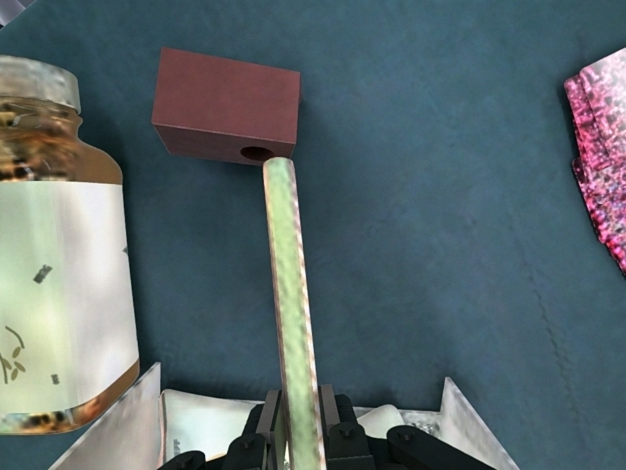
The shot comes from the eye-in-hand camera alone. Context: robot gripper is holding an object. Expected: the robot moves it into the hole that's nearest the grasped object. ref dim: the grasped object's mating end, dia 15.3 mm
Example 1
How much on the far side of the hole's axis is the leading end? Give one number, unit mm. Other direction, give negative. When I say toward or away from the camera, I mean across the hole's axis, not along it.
-3.0
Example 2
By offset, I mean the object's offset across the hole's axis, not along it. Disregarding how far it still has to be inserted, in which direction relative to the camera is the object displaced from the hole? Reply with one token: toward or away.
toward
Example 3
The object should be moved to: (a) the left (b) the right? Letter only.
a
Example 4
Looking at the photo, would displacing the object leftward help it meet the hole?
Yes
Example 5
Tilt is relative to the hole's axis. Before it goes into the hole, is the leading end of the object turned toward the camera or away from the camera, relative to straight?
toward
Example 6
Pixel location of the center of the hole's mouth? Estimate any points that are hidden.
(257, 154)
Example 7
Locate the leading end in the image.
(277, 161)
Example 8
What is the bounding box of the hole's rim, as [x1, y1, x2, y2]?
[240, 146, 275, 161]
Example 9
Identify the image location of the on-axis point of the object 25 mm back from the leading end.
(282, 210)
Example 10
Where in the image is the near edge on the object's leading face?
(278, 155)
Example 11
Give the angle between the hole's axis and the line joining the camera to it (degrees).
67
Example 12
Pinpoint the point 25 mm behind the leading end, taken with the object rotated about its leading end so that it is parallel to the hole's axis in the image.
(274, 210)
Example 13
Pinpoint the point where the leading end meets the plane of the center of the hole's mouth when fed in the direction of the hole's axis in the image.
(278, 153)
